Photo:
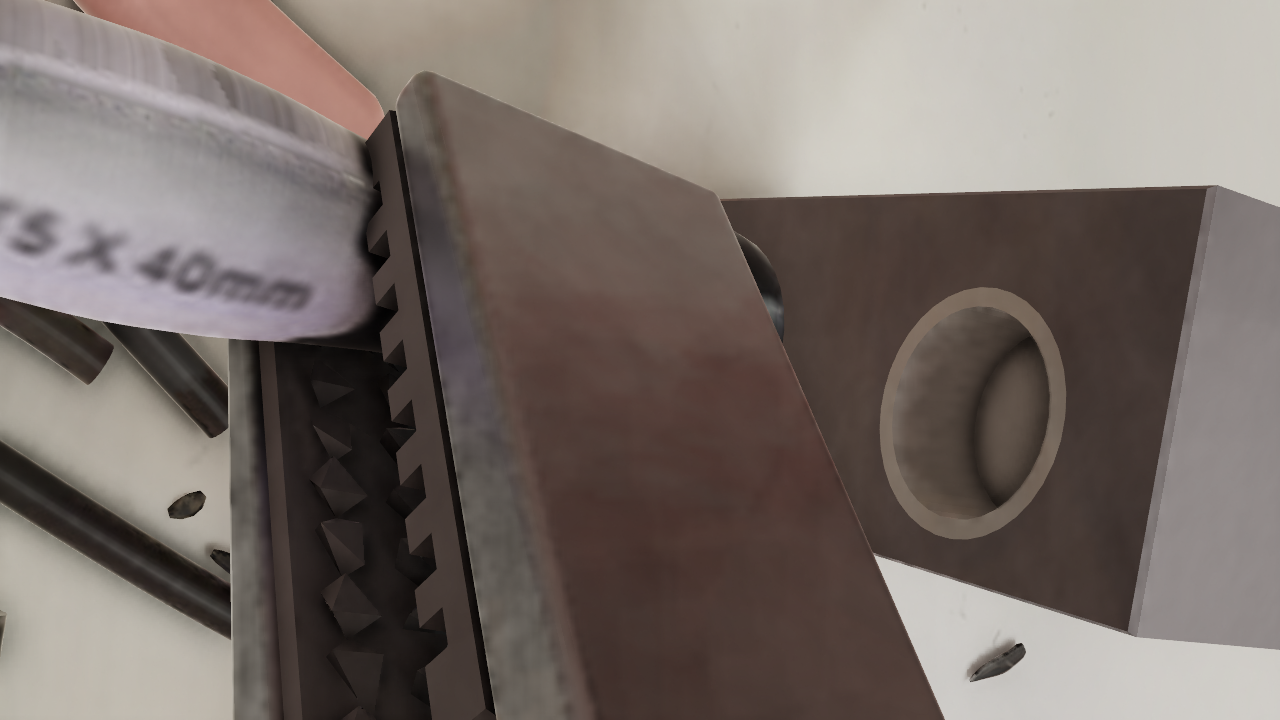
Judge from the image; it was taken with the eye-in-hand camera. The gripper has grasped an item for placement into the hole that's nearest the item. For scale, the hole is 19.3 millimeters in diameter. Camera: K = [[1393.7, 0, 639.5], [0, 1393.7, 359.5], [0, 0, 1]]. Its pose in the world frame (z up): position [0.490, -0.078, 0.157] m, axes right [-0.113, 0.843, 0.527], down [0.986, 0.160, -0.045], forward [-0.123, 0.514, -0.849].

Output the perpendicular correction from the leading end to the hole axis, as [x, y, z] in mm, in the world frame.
[0.1, 0.0, -4.3]

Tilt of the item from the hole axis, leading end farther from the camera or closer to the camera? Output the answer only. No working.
Farther

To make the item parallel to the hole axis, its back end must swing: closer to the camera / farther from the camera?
Farther

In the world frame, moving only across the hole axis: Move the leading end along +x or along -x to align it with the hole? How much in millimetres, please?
0.1 mm +x

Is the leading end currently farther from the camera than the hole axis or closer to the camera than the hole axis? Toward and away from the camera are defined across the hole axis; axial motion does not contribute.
Closer

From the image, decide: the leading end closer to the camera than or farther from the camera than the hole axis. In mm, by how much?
4.2 mm closer

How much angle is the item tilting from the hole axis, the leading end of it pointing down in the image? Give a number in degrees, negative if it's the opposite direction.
3

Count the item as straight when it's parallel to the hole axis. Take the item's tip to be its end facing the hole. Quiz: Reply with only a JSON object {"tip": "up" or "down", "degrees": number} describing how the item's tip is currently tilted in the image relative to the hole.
{"tip": "down", "degrees": 3}

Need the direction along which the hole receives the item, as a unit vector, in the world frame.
[0.00, 1.00, 0.00]
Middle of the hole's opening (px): [965, 412]
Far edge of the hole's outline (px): [894, 397]
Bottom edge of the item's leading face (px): [681, 467]
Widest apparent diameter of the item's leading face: 237 px
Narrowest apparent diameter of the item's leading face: 157 px
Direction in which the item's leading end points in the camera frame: [0.75, 0.20, 0.62]
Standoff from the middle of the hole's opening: 31.2 mm
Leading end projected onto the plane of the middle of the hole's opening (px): [1001, 409]
